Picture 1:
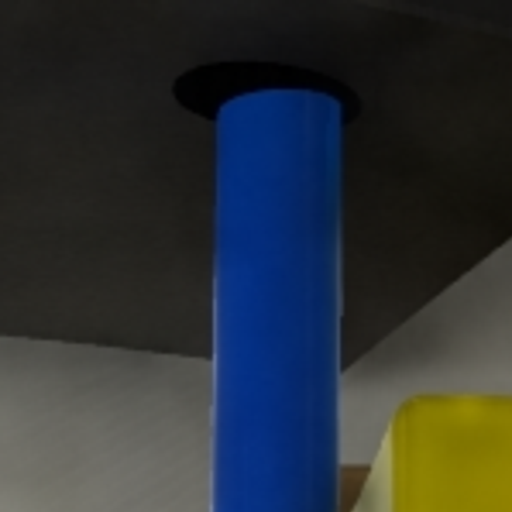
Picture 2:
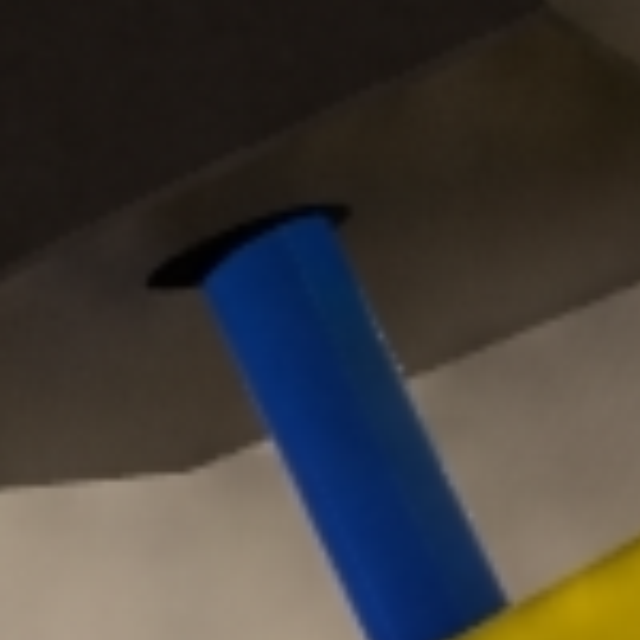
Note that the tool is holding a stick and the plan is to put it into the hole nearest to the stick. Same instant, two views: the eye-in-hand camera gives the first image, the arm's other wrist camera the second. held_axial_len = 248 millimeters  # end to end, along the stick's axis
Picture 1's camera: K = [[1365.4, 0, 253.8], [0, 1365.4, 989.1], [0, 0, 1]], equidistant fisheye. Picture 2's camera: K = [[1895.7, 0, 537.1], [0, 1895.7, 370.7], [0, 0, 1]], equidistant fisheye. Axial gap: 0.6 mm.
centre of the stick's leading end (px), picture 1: [279, 107]
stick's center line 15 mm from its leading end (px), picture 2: [379, 490]
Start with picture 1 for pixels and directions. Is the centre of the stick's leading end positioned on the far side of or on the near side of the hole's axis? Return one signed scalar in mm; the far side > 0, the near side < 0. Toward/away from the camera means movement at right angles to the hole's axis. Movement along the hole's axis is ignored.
0
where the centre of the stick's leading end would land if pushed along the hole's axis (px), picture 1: [280, 100]
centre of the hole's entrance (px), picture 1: [267, 98]
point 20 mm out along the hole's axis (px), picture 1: [233, 373]
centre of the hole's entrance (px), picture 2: [248, 247]
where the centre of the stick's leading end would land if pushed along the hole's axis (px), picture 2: [260, 241]
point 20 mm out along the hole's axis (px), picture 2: [368, 582]
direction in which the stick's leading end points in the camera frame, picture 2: [-0.45, -0.88, 0.14]
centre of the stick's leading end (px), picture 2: [264, 251]
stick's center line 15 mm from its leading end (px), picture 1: [280, 313]
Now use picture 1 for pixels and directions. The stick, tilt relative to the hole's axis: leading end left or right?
left
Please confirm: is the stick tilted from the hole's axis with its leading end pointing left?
yes
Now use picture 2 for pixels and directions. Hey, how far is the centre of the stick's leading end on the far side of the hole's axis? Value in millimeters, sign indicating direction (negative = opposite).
0
